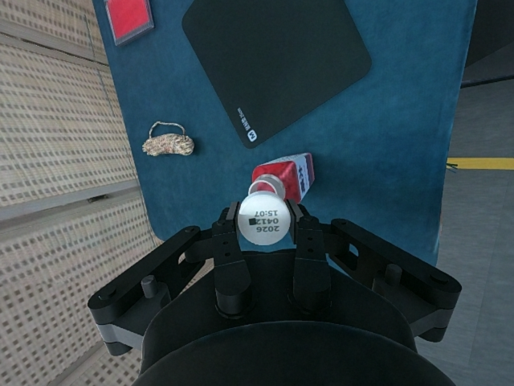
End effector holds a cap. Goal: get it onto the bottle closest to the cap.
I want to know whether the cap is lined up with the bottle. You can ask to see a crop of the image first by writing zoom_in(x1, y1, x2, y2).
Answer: zoom_in(220, 130, 330, 240)
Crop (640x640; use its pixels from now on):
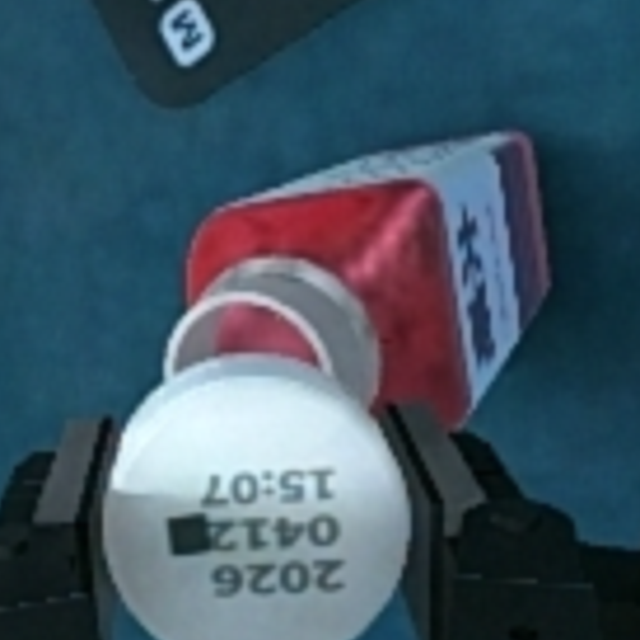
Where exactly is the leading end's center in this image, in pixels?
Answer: (252, 492)
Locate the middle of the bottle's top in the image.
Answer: (247, 382)
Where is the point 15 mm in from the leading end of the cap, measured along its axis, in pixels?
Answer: (256, 526)
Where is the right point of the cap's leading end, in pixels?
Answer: (393, 500)
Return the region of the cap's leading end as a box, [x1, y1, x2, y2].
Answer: [110, 352, 393, 627]
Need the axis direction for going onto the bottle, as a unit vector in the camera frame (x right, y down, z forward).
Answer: [0.41, -0.27, 0.87]
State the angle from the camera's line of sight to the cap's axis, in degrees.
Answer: 17°
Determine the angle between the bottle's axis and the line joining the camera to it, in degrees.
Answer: 28°
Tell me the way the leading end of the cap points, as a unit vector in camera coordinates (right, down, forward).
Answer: [0.00, -0.17, 0.99]
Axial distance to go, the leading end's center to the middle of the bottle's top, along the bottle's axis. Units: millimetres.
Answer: 42.0 mm
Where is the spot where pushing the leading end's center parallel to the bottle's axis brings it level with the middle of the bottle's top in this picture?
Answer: (341, 403)
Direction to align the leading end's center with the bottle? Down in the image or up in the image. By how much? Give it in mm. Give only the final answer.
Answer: Up, 1.3 mm
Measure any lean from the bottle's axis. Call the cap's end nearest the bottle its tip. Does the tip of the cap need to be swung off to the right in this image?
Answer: Yes.
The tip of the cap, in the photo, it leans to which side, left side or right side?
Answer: left
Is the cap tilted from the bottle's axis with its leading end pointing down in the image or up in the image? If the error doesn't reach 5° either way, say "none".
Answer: Down
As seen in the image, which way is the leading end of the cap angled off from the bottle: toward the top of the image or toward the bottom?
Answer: bottom
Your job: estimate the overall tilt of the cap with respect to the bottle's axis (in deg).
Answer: 25°
